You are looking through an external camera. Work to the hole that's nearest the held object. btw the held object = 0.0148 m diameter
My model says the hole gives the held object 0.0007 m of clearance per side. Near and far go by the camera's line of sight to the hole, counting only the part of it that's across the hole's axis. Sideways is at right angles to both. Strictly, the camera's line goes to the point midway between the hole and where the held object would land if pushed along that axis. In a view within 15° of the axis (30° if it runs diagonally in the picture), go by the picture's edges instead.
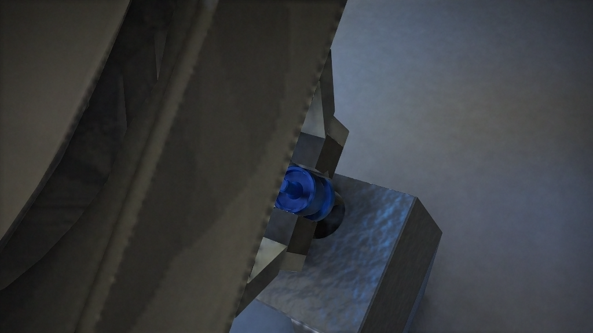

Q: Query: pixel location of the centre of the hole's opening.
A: (320, 213)
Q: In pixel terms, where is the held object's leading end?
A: (312, 198)
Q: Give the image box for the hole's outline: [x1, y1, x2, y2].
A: [296, 188, 344, 238]
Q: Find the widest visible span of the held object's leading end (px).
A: 49 px
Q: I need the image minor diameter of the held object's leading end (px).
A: 44 px
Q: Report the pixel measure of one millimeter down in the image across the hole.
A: 3.3
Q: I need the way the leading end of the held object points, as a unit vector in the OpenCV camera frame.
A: [0.38, 0.22, 0.90]
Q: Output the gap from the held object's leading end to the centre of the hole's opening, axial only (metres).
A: 0.0033 m
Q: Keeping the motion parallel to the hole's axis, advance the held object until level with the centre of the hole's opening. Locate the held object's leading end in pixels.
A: (317, 202)
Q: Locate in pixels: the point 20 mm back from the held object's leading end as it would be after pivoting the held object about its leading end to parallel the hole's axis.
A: (281, 170)
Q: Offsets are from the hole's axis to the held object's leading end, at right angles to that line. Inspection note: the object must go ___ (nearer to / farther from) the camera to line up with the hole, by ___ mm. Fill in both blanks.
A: Nearer to, 3.5 mm
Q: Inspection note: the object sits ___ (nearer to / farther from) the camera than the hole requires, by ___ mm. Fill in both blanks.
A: Farther from, 3.5 mm
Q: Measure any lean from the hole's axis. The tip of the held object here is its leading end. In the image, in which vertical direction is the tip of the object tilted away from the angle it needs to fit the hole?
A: Up
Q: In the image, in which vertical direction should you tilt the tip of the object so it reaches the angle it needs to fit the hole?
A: Down
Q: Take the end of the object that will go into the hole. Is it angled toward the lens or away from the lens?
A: Away from the lens
